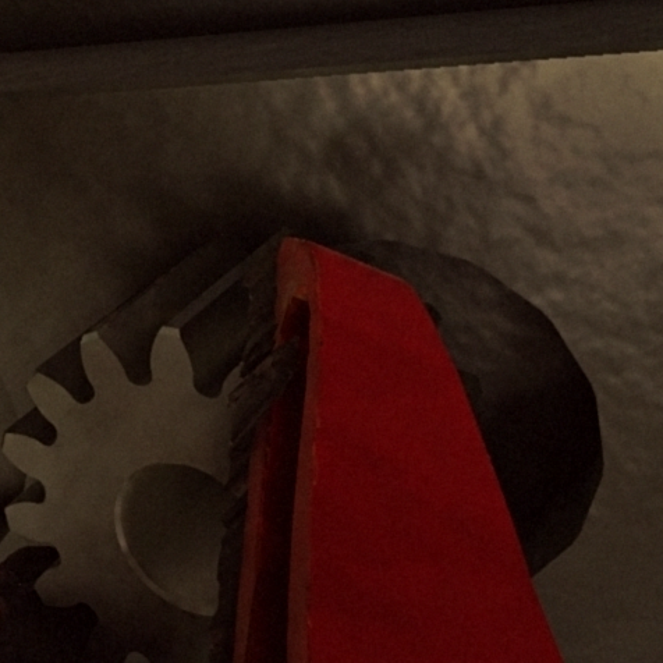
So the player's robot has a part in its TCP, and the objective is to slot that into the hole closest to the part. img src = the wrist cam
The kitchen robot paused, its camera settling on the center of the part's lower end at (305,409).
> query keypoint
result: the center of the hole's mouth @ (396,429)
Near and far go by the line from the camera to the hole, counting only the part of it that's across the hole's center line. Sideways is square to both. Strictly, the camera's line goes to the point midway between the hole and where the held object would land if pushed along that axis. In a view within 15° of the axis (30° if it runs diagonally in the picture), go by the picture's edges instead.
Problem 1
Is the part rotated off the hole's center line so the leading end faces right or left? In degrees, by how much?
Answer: 7° right
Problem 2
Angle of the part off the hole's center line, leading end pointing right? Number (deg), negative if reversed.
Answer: +7
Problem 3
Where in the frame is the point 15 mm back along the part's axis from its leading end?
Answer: (239,482)
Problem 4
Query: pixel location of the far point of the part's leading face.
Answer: (237,543)
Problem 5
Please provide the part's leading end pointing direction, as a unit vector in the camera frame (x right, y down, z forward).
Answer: [0.39, -0.28, 0.87]
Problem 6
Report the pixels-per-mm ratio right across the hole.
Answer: 9.2
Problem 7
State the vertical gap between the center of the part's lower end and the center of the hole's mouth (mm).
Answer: 4.1
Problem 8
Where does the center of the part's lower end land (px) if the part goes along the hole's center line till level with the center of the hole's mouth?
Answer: (316,390)
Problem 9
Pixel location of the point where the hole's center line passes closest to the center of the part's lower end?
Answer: (386,449)
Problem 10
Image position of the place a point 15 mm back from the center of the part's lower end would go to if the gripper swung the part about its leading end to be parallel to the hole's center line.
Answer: (258,488)
